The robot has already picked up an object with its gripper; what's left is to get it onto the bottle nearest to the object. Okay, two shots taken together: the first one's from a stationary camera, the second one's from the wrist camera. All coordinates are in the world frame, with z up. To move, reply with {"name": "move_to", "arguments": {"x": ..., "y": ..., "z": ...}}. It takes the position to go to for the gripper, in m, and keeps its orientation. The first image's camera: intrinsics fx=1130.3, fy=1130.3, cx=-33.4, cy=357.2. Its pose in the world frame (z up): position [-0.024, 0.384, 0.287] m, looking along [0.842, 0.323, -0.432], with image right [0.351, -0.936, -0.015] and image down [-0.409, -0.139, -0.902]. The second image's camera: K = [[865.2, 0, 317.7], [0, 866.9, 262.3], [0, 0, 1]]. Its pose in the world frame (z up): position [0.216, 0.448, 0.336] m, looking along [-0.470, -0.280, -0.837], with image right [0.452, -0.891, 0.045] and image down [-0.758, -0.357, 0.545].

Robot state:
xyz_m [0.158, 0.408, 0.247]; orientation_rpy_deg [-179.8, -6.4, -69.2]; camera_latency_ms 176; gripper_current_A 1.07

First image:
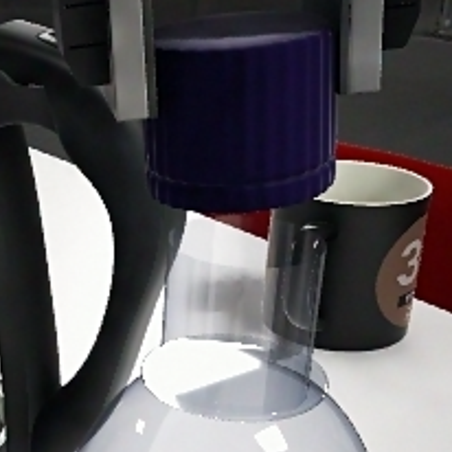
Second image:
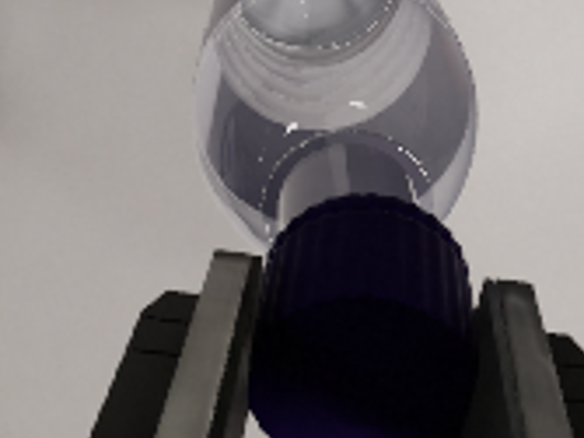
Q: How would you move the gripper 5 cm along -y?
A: {"name": "move_to", "arguments": {"x": 0.158, "y": 0.358, "z": 0.247}}

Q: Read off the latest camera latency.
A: 176 ms

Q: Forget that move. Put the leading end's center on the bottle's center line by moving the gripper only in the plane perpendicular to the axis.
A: {"name": "move_to", "arguments": {"x": 0.153, "y": 0.405, "z": 0.247}}
